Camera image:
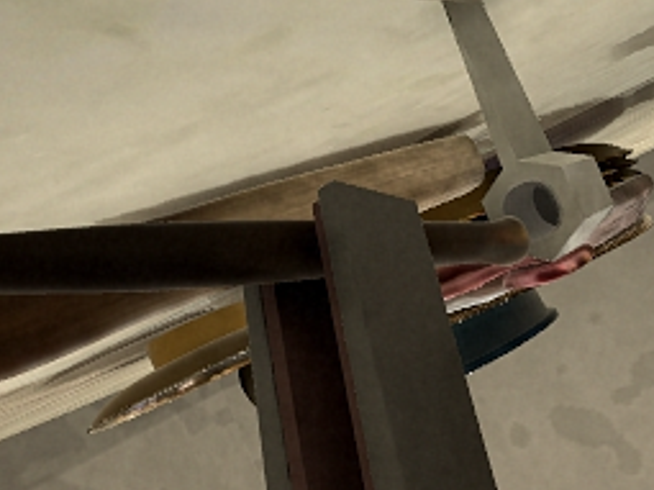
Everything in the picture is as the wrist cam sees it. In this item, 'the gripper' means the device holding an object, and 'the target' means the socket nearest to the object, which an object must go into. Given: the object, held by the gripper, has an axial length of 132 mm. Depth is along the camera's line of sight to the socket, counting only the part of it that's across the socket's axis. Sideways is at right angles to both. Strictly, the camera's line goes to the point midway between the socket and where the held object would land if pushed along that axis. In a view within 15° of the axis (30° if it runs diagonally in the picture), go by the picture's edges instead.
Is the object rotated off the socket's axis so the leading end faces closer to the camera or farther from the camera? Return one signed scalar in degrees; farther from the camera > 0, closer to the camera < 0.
-0.1
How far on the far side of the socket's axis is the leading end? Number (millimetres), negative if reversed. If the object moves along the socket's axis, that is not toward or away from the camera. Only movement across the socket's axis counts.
4
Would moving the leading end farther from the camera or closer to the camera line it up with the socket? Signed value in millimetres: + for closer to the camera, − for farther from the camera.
4
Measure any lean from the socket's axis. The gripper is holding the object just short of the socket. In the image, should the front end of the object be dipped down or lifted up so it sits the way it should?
up
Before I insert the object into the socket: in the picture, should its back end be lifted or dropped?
Dropped
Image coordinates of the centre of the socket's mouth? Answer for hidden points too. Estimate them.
(530, 210)
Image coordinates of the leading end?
(510, 241)
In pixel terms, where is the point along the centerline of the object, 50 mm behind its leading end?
(371, 247)
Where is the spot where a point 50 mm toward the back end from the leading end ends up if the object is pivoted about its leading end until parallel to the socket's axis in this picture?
(391, 298)
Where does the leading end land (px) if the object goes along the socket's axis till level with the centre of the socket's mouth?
(523, 235)
